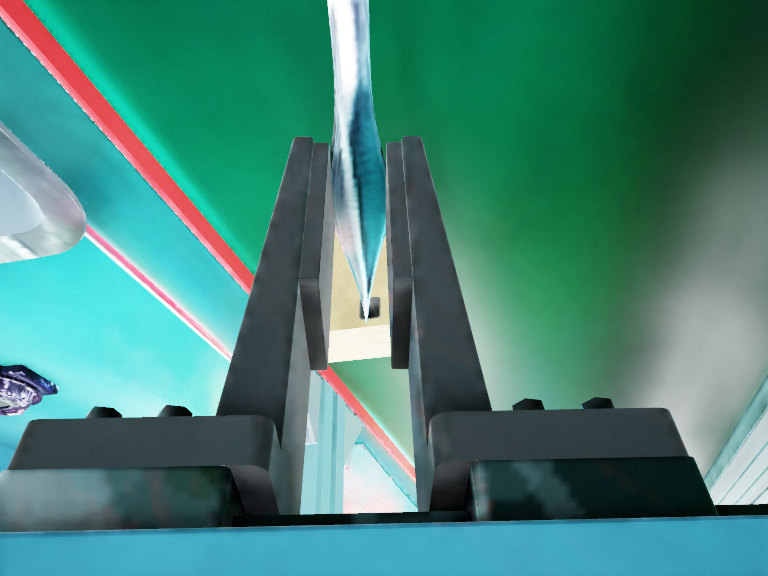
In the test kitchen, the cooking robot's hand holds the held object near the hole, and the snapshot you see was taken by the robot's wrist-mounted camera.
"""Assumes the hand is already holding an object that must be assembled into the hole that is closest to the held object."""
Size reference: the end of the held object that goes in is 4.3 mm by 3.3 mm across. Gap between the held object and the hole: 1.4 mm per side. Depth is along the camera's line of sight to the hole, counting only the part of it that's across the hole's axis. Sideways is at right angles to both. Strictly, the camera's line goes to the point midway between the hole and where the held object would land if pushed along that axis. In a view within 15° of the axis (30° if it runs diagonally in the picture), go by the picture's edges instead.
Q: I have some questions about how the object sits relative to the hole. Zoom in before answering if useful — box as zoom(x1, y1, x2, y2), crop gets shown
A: zoom(260, 260, 420, 420)
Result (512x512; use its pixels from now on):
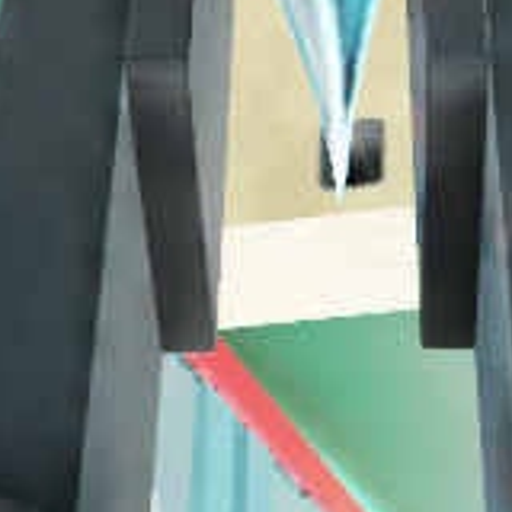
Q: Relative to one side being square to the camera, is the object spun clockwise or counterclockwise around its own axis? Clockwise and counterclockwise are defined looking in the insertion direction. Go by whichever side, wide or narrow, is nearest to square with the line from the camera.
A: counterclockwise
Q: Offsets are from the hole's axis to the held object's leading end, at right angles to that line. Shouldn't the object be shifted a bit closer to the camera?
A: No
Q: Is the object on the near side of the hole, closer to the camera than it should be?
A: Yes
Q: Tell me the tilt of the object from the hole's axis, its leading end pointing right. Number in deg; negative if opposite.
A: -12
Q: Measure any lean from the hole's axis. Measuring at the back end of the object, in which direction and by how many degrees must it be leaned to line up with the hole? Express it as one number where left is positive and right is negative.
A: +12°
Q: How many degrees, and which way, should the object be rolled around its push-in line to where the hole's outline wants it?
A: 11° clockwise.
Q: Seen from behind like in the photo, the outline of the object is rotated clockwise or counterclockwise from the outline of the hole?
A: counterclockwise
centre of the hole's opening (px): (351, 154)
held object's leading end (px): (339, 188)
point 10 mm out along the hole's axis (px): (326, 101)
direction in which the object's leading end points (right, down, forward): [0.00, 0.55, 0.83]
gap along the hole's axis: 8 mm
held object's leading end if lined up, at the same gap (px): (332, 113)
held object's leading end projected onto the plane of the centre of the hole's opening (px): (359, 227)
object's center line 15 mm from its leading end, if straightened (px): (296, 103)
